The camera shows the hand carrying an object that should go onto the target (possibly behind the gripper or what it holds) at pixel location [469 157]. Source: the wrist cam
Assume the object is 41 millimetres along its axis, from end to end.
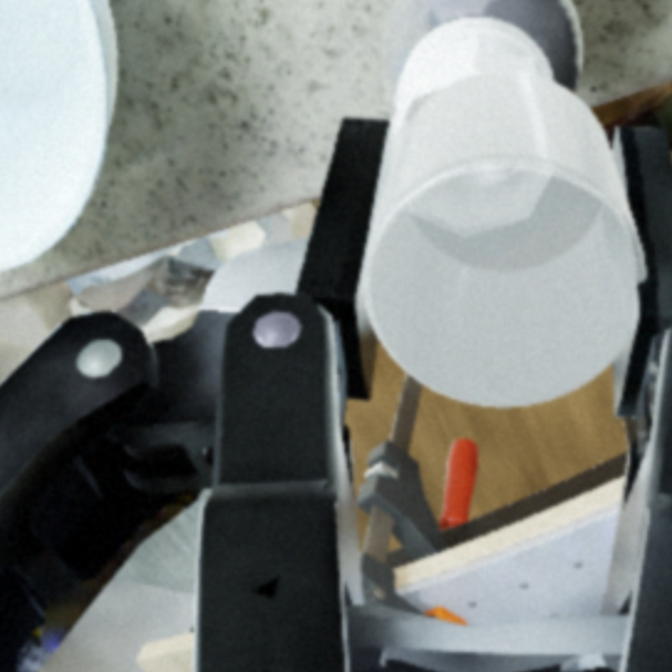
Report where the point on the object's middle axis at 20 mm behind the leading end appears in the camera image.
[503, 225]

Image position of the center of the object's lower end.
[504, 178]

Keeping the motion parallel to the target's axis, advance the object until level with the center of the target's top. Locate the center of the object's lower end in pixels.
[504, 168]

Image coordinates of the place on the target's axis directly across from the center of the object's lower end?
[468, 167]

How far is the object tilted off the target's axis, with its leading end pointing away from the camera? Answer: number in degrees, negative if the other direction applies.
3

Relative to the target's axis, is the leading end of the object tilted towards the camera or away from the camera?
away

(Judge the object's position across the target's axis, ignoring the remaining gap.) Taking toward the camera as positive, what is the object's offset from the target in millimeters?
-1.5 mm

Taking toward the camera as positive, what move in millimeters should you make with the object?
1.5 mm

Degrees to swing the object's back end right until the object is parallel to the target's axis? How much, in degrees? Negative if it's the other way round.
0

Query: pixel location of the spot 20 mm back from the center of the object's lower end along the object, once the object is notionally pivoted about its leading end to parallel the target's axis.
[503, 232]

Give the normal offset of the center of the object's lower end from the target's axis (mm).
6.2
